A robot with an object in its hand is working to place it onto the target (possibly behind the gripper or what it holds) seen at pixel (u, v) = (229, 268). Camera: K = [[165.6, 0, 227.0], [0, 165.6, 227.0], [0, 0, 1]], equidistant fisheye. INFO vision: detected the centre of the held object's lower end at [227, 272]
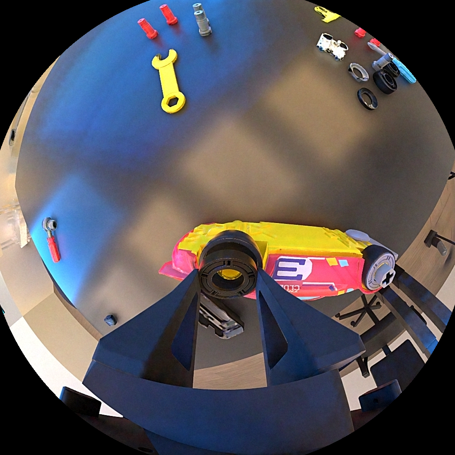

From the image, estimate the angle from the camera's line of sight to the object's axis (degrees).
45 degrees
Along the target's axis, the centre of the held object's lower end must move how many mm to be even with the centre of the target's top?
8 mm
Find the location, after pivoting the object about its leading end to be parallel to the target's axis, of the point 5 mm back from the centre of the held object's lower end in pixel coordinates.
[226, 276]
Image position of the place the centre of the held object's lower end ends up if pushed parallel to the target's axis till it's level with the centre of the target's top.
[229, 265]
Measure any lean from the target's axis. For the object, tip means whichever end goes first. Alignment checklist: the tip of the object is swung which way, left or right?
left
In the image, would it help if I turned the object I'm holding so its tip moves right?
Yes
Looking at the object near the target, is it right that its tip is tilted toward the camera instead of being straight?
Yes
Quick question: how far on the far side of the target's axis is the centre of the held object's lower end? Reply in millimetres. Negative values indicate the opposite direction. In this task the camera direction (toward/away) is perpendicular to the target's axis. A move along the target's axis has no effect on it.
-2
